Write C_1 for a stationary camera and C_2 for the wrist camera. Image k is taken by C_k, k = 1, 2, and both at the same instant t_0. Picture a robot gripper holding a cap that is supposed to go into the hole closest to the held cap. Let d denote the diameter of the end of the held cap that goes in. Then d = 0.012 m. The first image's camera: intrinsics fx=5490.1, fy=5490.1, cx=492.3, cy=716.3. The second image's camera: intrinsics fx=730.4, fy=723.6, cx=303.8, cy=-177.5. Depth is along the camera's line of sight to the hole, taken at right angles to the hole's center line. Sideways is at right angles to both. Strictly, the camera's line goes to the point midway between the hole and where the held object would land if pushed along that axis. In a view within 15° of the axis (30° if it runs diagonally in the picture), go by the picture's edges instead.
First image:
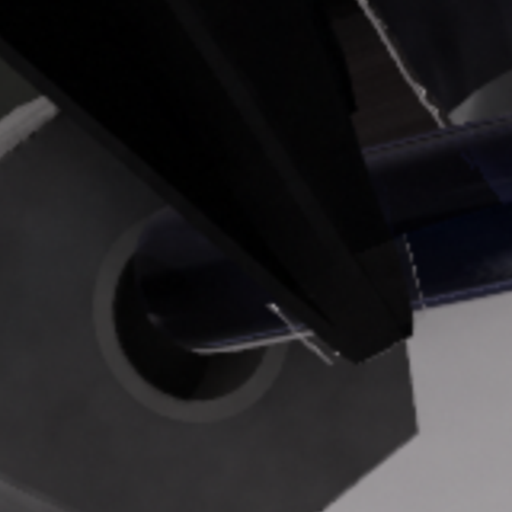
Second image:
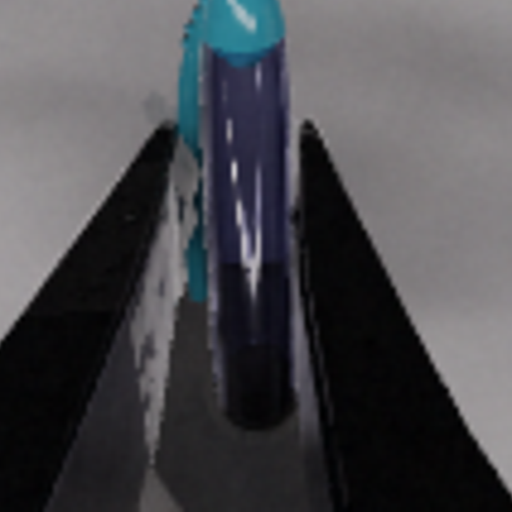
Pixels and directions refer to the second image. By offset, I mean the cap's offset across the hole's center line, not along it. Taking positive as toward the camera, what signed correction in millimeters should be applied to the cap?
-2.5 mm
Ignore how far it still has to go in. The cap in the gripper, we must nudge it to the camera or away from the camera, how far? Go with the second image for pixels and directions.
Away from the camera, 2.5 mm.
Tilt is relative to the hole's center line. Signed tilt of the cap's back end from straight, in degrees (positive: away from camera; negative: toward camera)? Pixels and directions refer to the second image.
+4°
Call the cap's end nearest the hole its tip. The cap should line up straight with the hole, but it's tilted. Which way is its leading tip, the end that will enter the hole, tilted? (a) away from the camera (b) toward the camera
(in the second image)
b
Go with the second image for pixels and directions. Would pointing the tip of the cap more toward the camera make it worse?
Yes
